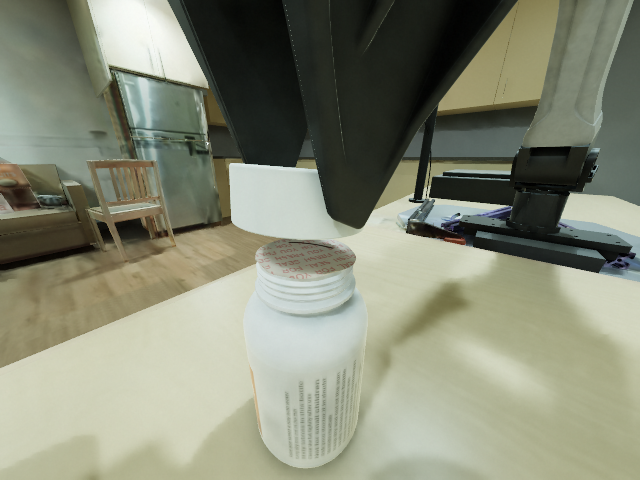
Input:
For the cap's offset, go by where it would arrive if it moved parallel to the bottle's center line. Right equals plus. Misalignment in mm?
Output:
-1.4 mm
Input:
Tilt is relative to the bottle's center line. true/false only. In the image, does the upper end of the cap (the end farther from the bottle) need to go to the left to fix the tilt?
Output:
true
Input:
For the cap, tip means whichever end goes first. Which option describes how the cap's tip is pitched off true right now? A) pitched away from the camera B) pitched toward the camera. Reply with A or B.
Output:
B
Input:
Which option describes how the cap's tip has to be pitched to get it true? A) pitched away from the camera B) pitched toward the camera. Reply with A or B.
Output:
A
